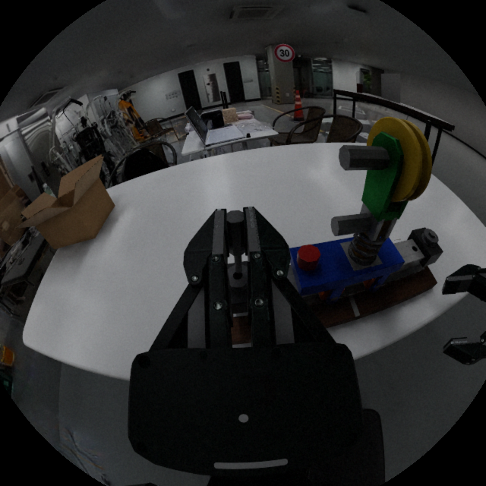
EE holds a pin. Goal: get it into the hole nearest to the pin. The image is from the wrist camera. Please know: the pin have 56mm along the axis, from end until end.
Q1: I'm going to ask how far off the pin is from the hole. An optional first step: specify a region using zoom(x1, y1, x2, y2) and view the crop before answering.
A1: zoom(190, 220, 290, 320)
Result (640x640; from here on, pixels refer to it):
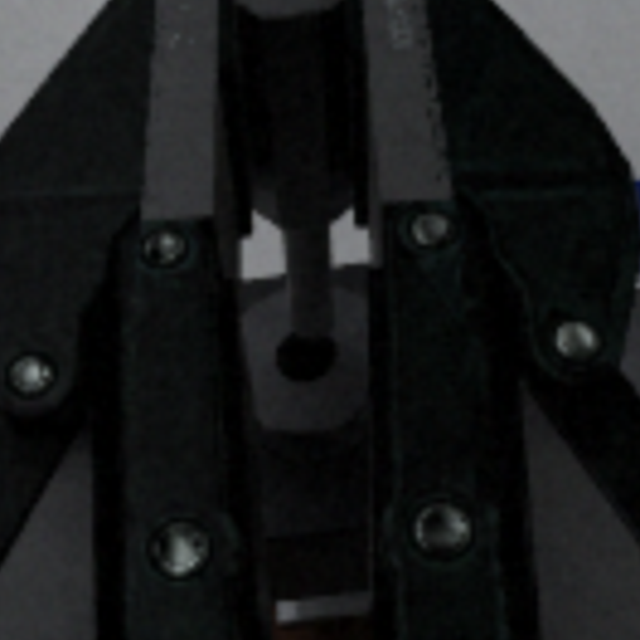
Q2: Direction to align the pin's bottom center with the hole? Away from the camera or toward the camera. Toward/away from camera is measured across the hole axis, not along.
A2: Toward
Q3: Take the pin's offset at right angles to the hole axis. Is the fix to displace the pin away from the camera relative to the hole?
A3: No
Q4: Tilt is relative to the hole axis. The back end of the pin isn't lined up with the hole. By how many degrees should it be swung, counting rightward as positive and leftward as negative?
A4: -7°
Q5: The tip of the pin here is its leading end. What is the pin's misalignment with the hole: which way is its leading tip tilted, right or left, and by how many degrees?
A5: Left, 7 degrees
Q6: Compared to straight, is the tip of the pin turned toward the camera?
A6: Yes
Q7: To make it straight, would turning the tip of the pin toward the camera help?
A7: No
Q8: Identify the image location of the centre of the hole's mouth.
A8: [306, 355]
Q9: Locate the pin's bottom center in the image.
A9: [313, 325]
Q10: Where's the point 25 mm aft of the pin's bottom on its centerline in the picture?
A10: [303, 191]
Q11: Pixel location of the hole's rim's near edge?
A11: [312, 377]
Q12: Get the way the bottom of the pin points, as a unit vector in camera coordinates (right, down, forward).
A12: [0.03, 0.74, 0.68]
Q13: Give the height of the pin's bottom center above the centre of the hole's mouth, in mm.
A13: 4
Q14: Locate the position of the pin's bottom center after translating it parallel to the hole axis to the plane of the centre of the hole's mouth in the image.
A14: [317, 343]
